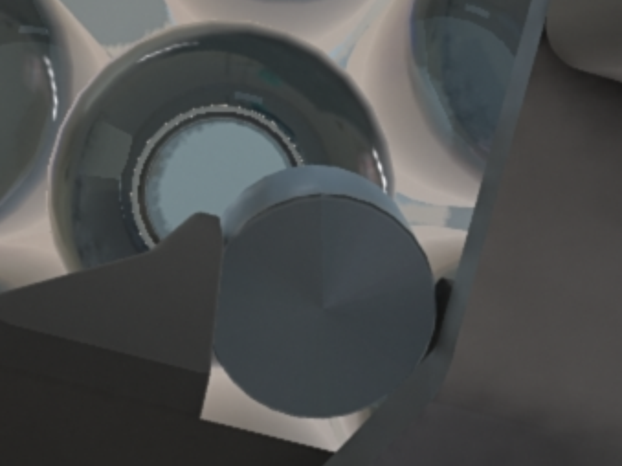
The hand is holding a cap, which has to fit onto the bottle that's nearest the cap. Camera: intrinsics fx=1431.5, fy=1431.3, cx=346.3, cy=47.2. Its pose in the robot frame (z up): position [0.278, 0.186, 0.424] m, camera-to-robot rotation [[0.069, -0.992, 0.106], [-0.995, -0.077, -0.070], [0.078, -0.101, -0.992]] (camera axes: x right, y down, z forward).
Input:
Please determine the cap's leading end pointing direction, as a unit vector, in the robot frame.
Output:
[0.22, 0.04, -0.97]

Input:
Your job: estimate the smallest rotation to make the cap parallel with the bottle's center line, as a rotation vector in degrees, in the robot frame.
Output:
[-2, 13, 0]

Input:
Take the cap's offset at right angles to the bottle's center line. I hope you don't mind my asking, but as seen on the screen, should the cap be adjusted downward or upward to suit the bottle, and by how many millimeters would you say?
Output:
Upward, 10 mm

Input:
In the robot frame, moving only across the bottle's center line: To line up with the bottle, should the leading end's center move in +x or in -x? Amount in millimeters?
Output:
9 mm +x

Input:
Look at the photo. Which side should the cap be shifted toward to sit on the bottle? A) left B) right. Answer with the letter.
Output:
A

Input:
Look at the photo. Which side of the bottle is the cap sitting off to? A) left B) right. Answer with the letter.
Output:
B

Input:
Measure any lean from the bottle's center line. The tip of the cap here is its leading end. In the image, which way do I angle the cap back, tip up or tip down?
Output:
Tip down

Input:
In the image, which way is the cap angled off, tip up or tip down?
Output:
Tip up
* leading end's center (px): [312, 269]
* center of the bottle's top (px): [219, 193]
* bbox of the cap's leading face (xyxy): [206, 165, 416, 371]
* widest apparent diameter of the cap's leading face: 213 px
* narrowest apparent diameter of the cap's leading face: 204 px
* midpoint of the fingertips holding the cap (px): [314, 289]
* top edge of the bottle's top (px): [220, 104]
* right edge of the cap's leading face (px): [417, 268]
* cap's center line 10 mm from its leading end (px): [318, 291]

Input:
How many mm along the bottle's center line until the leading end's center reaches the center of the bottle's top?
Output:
Unclear from nearly end-on: probably 0 to 20 mm. A side view would help.
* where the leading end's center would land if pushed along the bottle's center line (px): [307, 264]
